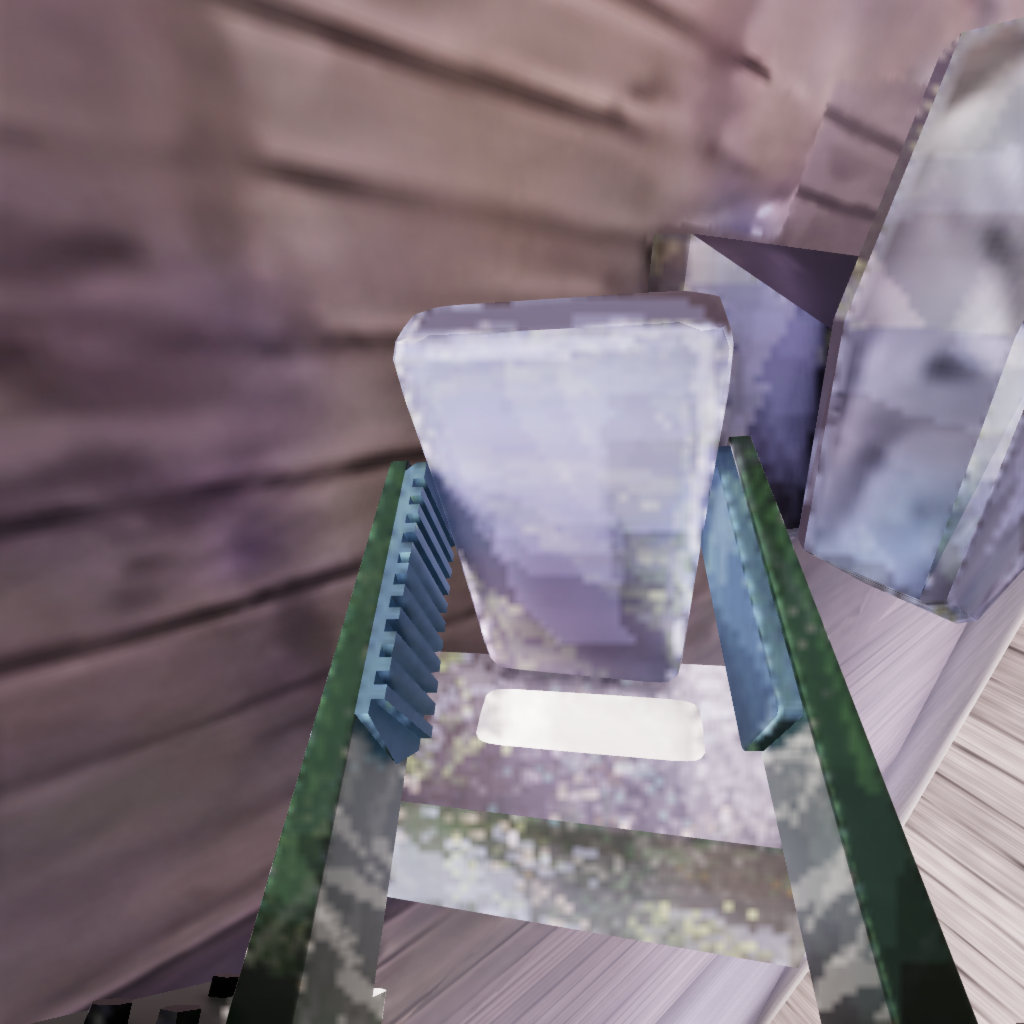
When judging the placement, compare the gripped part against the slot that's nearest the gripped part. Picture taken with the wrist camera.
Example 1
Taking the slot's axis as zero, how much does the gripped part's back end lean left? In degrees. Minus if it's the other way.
0

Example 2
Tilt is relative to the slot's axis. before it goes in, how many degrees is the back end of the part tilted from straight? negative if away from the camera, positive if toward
+11°

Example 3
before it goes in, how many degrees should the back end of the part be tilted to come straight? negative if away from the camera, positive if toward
-11°

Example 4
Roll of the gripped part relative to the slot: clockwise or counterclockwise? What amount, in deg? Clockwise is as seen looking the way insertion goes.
Clockwise, 1°

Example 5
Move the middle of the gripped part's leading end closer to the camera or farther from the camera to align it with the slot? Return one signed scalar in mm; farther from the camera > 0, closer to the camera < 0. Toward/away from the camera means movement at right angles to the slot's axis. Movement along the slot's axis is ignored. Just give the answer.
-17

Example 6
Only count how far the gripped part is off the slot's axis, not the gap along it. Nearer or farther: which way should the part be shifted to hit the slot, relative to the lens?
Nearer

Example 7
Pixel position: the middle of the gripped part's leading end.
x=582, y=657

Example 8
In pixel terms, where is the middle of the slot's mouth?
x=586, y=721

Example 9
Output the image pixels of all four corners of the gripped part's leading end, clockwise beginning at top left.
x=502, y=632, x=671, y=646, x=673, y=686, x=494, y=668

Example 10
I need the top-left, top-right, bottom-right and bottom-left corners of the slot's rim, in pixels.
x=487, y=686, x=699, y=701, x=707, y=764, x=472, y=742

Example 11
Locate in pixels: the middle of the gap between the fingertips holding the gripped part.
x=565, y=492

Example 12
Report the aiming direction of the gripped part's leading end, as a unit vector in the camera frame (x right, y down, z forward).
[0.14, 0.71, 0.69]

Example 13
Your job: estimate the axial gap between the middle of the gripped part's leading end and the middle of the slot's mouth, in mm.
4 mm

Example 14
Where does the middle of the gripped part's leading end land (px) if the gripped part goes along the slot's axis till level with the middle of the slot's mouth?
x=583, y=667

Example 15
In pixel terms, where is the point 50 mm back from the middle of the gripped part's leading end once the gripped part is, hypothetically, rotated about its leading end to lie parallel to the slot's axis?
x=567, y=511

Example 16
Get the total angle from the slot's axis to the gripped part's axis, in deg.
11°
